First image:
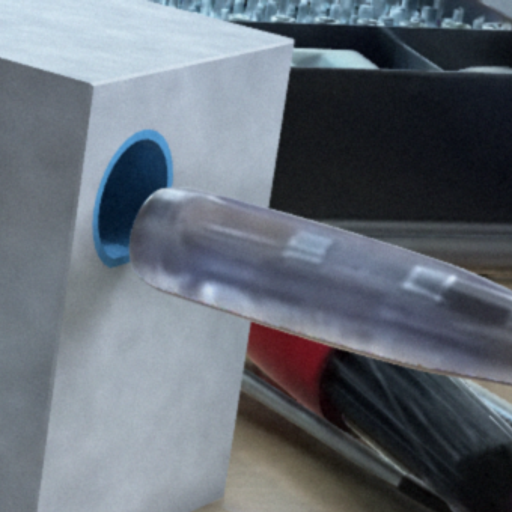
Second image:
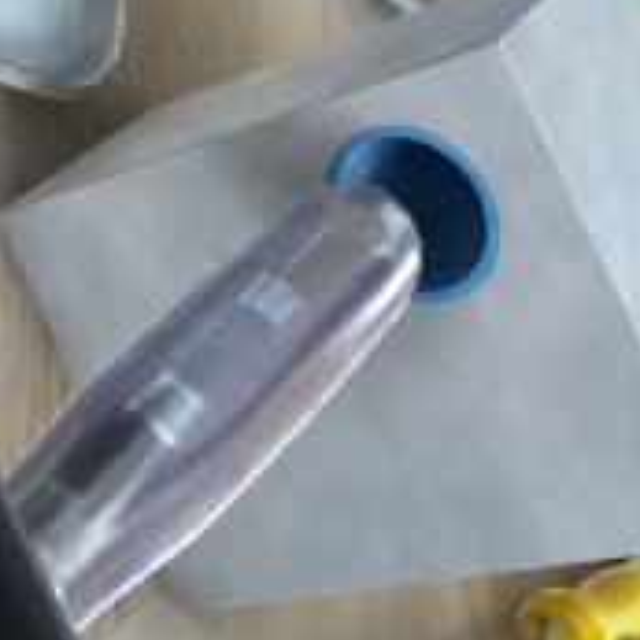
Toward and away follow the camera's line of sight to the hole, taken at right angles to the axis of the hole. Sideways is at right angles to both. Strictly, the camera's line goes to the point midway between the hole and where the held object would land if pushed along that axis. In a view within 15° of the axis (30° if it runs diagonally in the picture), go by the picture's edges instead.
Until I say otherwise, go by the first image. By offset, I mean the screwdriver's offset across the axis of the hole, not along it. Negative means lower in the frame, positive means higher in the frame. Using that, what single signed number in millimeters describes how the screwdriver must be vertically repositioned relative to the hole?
+4.0 mm
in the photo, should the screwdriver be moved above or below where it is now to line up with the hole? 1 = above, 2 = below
1
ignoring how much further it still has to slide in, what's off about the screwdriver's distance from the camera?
it's too far
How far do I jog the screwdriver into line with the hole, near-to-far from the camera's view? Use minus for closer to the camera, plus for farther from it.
-1.3 mm
